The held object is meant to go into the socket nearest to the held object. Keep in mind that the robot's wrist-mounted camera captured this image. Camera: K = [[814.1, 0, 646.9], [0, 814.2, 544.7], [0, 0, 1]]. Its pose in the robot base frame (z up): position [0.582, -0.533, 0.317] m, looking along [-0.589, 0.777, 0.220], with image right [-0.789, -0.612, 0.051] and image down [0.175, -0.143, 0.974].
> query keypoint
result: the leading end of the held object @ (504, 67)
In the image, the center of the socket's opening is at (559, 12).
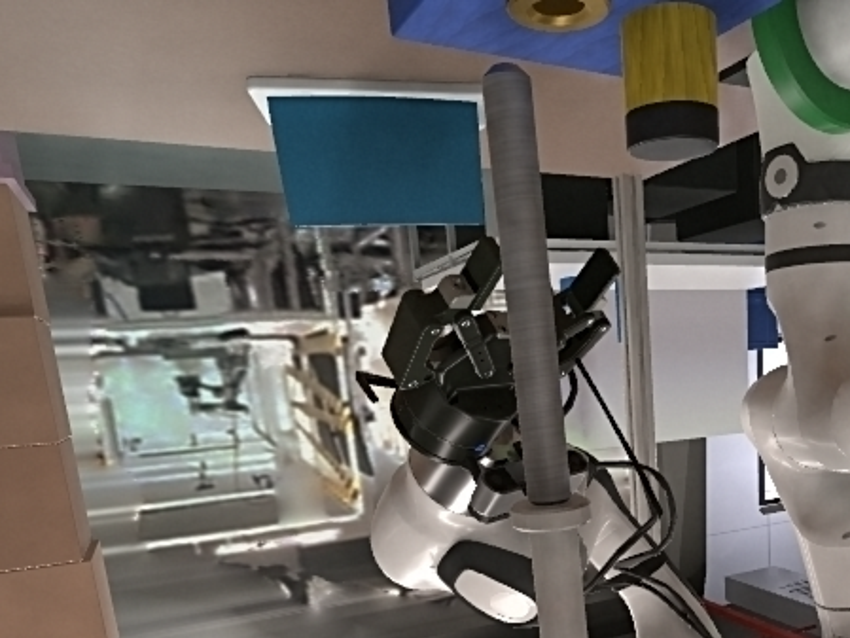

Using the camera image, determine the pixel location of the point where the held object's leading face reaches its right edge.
(527, 66)
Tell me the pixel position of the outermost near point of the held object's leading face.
(503, 59)
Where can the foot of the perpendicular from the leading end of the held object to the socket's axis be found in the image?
(563, 71)
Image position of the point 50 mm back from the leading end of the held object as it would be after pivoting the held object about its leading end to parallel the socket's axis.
(530, 381)
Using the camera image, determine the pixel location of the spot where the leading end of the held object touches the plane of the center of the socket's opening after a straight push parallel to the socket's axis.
(499, 6)
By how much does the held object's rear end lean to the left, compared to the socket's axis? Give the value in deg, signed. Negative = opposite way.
-1
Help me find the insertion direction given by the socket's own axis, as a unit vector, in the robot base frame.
[0.00, 0.00, -1.00]
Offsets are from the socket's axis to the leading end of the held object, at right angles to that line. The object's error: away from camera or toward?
Toward the camera.
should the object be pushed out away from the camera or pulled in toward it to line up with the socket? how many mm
pushed out away from the camera, 2 mm
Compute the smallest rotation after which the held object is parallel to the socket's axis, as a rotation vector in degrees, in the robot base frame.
[1, 2, 0]
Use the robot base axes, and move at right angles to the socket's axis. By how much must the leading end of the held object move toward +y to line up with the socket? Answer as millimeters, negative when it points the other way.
-3
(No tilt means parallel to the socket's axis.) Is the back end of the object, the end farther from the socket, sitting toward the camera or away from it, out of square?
Away from it
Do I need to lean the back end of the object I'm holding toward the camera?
Yes.
